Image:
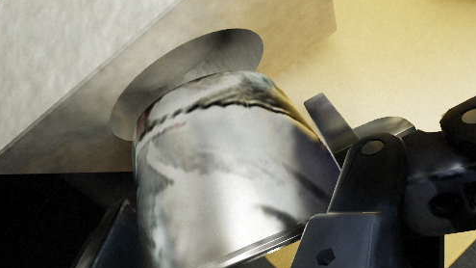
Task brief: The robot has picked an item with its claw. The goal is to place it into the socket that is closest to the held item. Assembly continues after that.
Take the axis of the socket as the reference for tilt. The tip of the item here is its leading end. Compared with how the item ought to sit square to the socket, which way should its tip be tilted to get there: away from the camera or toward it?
Toward it

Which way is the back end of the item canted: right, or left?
It's canted left.
